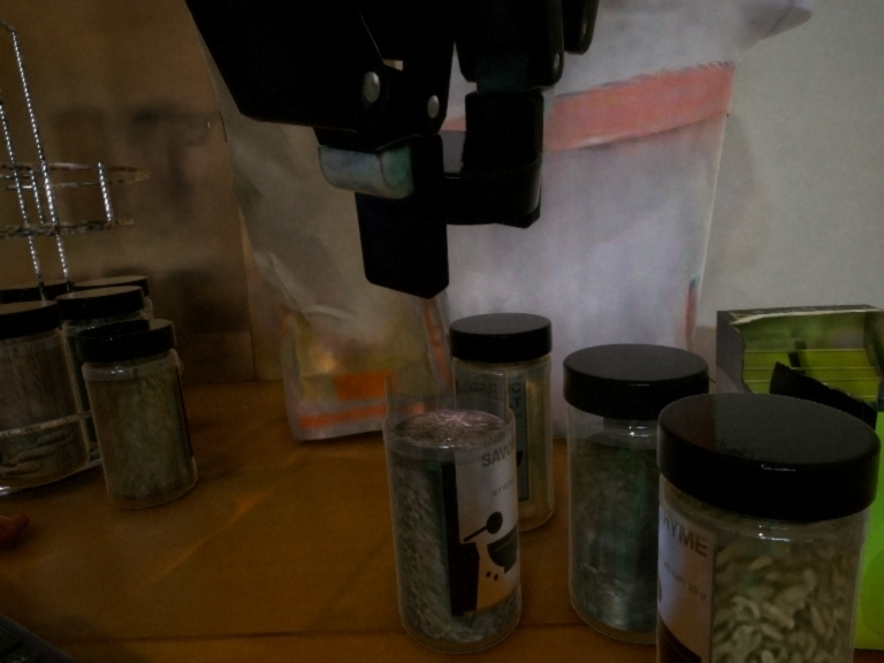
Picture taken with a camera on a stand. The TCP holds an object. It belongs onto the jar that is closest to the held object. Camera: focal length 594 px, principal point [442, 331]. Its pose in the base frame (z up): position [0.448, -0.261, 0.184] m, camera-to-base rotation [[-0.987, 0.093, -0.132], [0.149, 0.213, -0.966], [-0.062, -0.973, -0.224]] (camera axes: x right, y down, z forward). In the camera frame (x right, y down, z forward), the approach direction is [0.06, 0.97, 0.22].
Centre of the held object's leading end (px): [453, 194]
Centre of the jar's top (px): [448, 415]
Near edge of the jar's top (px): [448, 442]
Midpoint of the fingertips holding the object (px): [461, 255]
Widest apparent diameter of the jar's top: 132 px
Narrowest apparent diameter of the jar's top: 48 px
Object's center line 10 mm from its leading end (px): [455, 157]
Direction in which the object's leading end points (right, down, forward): [-0.05, 0.85, 0.52]
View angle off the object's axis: 72°
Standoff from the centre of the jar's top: 70.9 mm
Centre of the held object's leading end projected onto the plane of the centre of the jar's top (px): [467, 442]

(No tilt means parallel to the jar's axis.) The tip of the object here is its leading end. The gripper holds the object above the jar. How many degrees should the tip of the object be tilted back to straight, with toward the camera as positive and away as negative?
+18°

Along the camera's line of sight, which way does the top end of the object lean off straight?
Toward the camera

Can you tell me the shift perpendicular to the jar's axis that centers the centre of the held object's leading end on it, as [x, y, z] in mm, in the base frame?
[1.9, -23.1, 0.0]

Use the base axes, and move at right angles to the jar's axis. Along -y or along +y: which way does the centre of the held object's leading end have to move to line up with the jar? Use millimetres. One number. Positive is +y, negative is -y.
-23.1

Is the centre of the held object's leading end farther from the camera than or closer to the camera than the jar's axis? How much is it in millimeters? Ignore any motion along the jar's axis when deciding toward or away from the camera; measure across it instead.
Closer, 22.5 mm

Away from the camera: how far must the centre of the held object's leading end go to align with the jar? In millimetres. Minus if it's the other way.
22.5

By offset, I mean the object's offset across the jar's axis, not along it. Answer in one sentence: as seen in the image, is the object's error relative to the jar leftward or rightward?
Its error is rightward.

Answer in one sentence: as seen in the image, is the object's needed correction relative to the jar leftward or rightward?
Its needed correction is leftward.

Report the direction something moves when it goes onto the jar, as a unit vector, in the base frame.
[0.00, 0.00, -1.00]

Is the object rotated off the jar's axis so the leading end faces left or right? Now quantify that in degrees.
Left, 6°

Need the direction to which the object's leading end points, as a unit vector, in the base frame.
[0.06, -0.32, -0.94]
